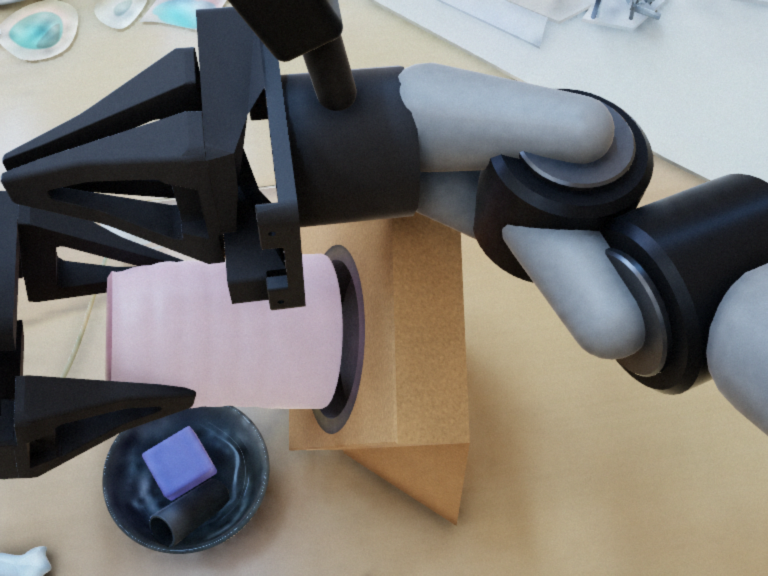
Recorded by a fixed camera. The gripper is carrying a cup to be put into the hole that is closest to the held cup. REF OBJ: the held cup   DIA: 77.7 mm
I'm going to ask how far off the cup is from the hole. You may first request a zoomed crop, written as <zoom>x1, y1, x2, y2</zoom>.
<zoom>50, 60, 490, 500</zoom>
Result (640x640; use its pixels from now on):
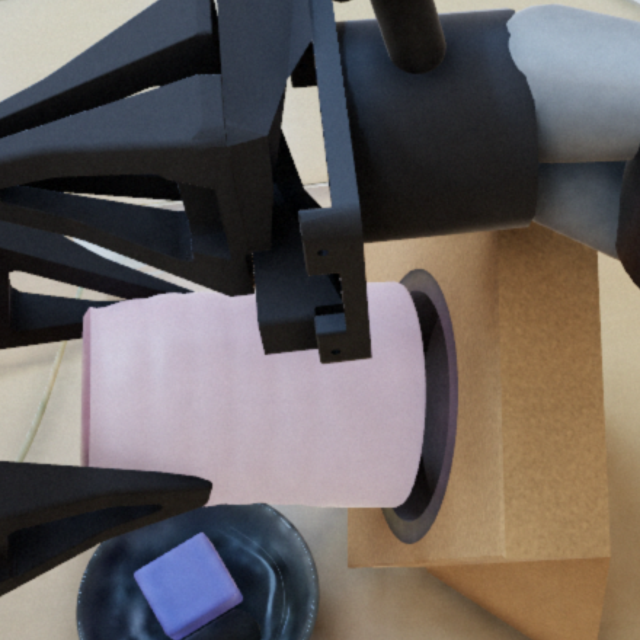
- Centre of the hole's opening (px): [409, 405]
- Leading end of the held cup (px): [395, 394]
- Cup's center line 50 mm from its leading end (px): [249, 394]
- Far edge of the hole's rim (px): [376, 403]
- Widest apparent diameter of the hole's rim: 231 px
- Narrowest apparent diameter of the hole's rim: 73 px
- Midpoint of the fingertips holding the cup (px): [203, 395]
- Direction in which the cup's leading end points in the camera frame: [0.94, 0.02, 0.33]
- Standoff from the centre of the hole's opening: 2.4 mm
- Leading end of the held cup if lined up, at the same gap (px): [402, 404]
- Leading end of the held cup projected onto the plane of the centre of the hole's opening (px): [401, 394]
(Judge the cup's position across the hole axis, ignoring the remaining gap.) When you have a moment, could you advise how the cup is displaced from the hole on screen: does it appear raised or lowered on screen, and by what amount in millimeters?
Raised, 3.7 mm
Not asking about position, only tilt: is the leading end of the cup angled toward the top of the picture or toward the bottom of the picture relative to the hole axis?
Up
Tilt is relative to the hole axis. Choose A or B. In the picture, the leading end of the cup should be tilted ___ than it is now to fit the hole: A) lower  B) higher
A
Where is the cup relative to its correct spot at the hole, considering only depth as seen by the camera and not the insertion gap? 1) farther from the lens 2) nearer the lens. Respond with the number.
1
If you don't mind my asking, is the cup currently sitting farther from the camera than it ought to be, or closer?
farther
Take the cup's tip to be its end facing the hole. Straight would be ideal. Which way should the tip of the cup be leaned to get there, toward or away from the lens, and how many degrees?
Away from the lens, 3°
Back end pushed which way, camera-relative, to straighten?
Toward the camera.
